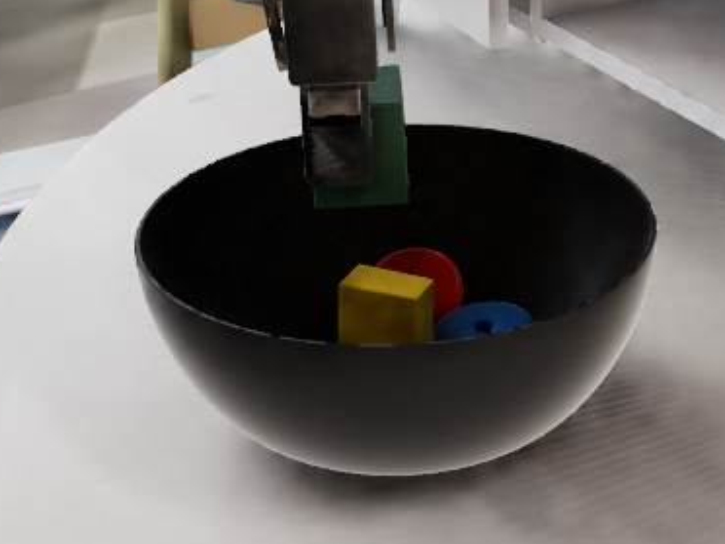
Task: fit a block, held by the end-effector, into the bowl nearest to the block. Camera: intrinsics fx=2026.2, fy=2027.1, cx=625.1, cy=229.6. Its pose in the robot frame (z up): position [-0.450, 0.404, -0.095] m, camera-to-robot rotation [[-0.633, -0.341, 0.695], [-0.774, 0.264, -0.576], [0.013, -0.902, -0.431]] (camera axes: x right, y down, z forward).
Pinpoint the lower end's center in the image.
[361, 184]
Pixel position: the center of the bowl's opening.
[398, 222]
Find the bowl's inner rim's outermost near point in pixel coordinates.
[406, 343]
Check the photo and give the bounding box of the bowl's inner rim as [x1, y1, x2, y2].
[140, 125, 651, 344]
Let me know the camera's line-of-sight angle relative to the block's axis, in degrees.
66°
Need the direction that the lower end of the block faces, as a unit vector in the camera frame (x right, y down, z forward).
[0.00, 0.91, 0.42]
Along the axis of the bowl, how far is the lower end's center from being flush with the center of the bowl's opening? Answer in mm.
5.8 mm
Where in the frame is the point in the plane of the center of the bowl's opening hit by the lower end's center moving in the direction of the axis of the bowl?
[361, 200]
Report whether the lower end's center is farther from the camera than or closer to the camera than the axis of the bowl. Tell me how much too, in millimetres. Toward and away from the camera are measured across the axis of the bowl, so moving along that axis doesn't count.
farther, 18.9 mm
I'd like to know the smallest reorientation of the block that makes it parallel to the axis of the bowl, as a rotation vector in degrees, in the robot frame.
[0, -1, 0]
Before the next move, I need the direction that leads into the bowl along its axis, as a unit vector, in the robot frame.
[0.00, 0.00, -1.00]
